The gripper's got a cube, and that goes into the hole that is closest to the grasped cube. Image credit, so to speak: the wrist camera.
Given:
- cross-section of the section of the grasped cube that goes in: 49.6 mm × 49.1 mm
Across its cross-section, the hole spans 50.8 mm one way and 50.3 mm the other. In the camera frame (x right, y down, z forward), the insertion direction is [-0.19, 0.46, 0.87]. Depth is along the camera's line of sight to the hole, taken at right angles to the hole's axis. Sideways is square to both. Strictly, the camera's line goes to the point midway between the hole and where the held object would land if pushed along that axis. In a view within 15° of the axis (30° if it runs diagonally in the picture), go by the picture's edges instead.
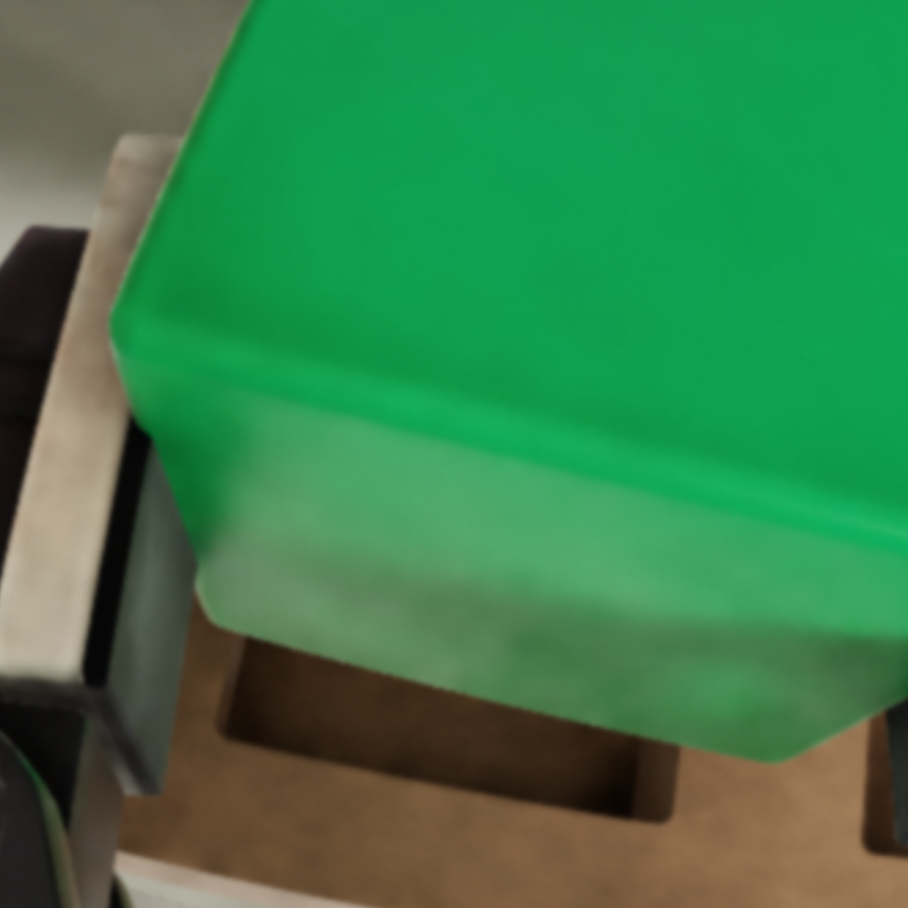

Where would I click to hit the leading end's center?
(557, 431)

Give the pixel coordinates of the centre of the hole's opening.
(482, 566)

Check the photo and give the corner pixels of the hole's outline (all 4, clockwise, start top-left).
(313, 325), (714, 417), (671, 826), (209, 735)

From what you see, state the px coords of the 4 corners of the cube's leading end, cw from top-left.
(363, 143), (849, 270), (784, 771), (198, 626)

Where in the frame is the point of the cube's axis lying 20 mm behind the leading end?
(599, 320)

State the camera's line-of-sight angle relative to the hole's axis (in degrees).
22 degrees

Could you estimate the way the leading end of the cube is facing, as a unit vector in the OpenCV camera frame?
[-0.12, 0.44, 0.89]

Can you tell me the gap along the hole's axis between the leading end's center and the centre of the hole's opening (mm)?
36.1 mm

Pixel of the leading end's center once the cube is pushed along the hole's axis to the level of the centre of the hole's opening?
(487, 568)

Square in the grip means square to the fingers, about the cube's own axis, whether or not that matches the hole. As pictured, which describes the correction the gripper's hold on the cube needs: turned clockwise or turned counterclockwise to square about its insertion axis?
It needs to be turned counterclockwise.

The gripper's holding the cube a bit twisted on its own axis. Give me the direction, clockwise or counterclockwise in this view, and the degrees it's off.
Clockwise, 10°

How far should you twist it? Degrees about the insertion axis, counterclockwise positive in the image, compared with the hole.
+3

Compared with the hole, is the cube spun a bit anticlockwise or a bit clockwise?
clockwise

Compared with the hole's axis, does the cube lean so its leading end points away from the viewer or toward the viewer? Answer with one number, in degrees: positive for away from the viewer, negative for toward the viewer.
+3

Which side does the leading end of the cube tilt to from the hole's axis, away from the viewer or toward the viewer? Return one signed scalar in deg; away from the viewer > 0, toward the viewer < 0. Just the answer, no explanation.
+3
